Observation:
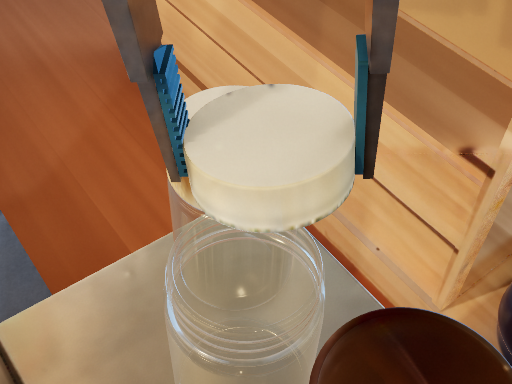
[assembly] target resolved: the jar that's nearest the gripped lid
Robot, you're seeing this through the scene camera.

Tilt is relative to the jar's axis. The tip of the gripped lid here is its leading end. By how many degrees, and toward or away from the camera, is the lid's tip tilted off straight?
6 degrees, toward the camera.
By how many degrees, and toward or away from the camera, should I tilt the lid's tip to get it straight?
6 degrees, away from the camera.
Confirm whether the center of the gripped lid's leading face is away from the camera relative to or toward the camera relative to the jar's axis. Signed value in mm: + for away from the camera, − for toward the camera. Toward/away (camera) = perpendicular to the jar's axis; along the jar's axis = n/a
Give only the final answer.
32
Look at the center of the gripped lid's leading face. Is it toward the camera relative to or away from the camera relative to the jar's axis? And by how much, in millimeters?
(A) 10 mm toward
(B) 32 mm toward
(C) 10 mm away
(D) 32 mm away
D
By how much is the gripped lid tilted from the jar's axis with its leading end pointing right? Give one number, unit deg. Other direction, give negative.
7
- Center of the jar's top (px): [245, 263]
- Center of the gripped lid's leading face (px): [272, 174]
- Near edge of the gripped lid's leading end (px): [269, 233]
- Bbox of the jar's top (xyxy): [167, 204, 323, 333]
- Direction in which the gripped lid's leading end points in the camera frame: [0.09, 0.74, 0.67]
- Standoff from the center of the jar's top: 13 mm
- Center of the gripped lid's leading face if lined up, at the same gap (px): [246, 240]
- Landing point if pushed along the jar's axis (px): [270, 198]
